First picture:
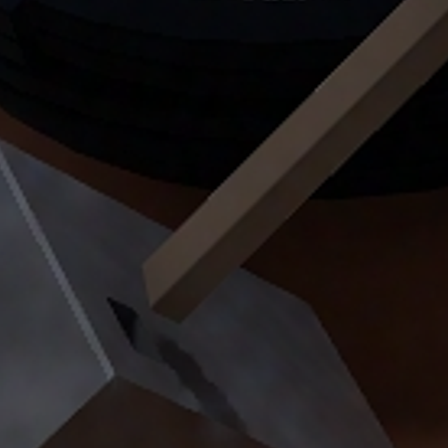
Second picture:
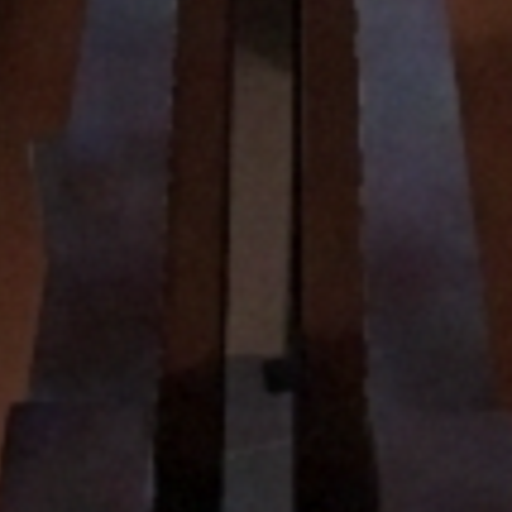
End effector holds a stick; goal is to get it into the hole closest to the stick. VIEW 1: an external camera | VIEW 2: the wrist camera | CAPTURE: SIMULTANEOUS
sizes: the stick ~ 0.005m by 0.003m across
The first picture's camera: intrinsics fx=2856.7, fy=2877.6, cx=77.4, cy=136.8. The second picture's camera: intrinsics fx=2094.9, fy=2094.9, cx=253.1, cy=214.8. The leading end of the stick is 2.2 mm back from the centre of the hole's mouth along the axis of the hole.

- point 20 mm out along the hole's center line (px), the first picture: x=330, y=145
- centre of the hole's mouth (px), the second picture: x=298, y=371
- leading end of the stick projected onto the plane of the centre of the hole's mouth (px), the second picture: x=259, y=358
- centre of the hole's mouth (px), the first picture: x=135, y=331

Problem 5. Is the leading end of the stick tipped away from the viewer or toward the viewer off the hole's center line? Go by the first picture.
away

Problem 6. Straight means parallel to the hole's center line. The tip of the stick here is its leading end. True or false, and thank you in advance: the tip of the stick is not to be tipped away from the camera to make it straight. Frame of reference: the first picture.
True

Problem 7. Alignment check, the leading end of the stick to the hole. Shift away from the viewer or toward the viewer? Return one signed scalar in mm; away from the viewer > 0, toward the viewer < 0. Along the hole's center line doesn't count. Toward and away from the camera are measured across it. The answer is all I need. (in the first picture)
-4

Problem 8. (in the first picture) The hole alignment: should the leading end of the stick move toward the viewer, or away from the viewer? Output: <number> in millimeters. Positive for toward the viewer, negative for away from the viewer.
4
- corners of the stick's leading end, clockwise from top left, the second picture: x=225, y=323, x=287, y=325, x=286, y=356, x=223, y=354
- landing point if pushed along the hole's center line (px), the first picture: x=141, y=313
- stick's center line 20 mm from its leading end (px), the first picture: x=337, y=117
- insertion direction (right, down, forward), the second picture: [0.13, 0.70, 0.70]
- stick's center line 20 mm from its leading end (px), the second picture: x=259, y=186
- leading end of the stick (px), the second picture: x=255, y=339

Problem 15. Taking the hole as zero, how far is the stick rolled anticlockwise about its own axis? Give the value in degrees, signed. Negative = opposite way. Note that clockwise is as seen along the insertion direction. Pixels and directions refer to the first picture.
-13

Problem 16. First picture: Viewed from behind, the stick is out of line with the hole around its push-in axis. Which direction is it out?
Clockwise
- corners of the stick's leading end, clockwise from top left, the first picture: x=141, y=262, x=172, y=278, x=182, y=325, x=150, y=310
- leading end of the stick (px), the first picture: x=161, y=294
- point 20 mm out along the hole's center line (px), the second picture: x=267, y=193

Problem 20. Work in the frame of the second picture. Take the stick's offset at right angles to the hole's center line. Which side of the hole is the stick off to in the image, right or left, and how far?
Left, 3 mm

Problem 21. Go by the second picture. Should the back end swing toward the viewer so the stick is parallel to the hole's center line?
no
